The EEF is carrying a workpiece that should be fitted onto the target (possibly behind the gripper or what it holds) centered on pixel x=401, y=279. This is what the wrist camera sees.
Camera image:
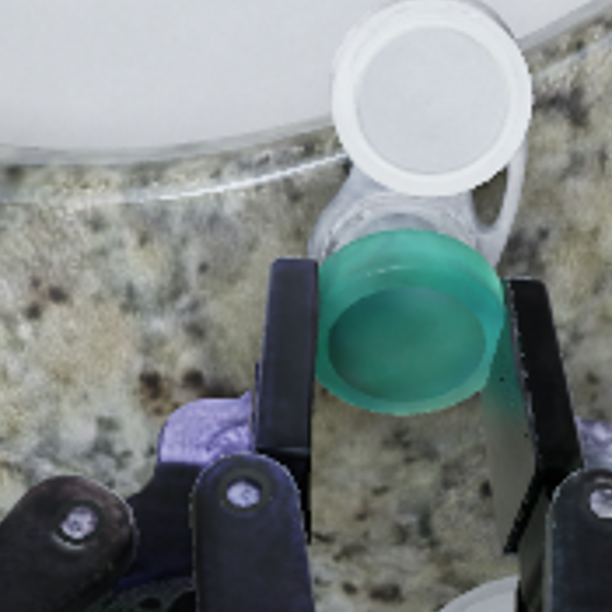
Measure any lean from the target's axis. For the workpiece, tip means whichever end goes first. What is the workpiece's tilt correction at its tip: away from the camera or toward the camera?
The tip needs 16.1° away from the camera.
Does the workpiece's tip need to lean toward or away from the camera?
It needs to lean away from the camera.
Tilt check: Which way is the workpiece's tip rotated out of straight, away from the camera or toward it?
The tip is rotated 16.1° toward the camera.
